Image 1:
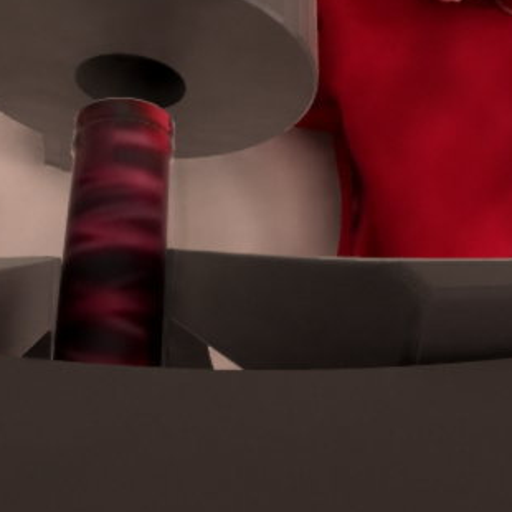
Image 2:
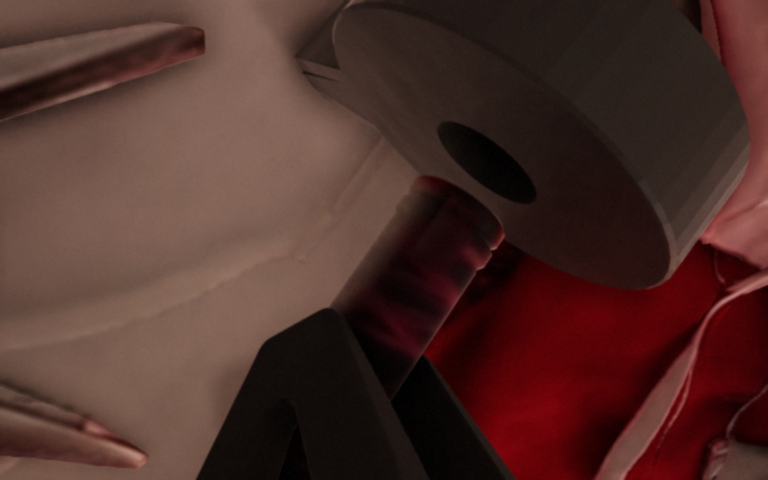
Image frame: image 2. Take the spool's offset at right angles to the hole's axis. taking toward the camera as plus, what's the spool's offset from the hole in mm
+1.2 mm
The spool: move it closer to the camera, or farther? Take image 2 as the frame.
Farther
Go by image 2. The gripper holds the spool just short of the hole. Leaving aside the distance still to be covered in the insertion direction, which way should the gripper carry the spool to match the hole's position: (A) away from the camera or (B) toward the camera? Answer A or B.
A
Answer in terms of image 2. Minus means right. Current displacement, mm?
-1.1 mm
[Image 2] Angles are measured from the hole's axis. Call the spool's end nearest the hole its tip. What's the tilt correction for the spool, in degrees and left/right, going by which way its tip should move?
5° right
